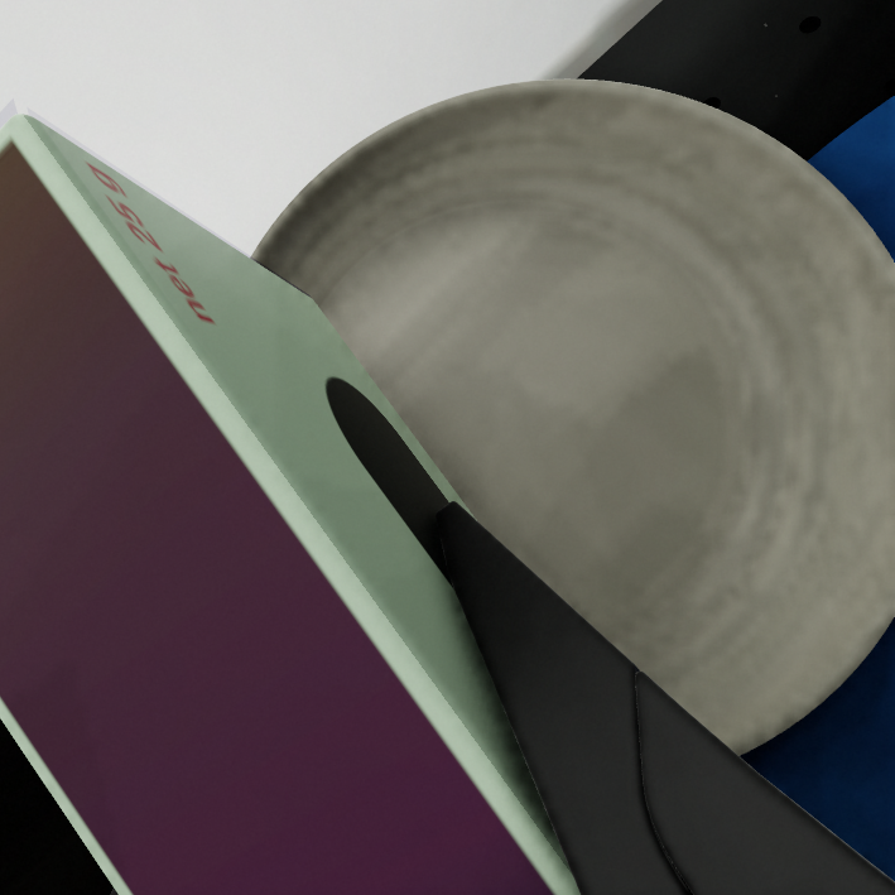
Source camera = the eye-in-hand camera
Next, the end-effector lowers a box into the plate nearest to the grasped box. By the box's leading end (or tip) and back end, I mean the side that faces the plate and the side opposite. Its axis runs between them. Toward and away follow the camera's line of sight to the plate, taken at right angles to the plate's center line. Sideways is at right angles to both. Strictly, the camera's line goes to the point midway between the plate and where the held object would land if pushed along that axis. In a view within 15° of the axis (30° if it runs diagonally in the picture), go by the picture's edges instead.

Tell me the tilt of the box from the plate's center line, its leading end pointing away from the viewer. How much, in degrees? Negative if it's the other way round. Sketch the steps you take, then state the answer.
Leading end at (390, 523)
50 mm back along its center line: (315, 673)
If it were straight, that would be at (241, 624)
The difference has a component of 48.8 px toward the viewer
At about 6.46 px/mm, that's 48.8 / 6.46 = 7.6 mm
Its back end leans asin(7.6 / 50) = 9° that way, so its leading end points away from the viewer
Answer: 9

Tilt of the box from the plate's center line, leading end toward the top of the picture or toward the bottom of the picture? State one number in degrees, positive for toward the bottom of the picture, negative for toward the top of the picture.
-9

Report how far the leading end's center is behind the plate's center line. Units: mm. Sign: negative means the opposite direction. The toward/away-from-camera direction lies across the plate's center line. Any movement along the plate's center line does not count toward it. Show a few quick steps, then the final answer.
Leading end at (390, 523), plate at (458, 418)
Gap along the axis ≈ 17.5 mm
Pushed straight in, it lands at (411, 508)
Its miss has a component of 76.9 px away from the viewer
Scale that way ≈ 3.21 px/mm
Offset = 76.9 / 3.21 = 24.0 mm
Answer: 24.0

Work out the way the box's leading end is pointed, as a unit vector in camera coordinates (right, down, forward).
[0.12, -0.05, 0.99]

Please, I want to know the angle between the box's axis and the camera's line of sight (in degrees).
23

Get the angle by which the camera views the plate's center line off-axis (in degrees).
11

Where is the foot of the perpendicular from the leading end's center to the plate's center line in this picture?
(445, 416)

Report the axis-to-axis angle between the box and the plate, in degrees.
13
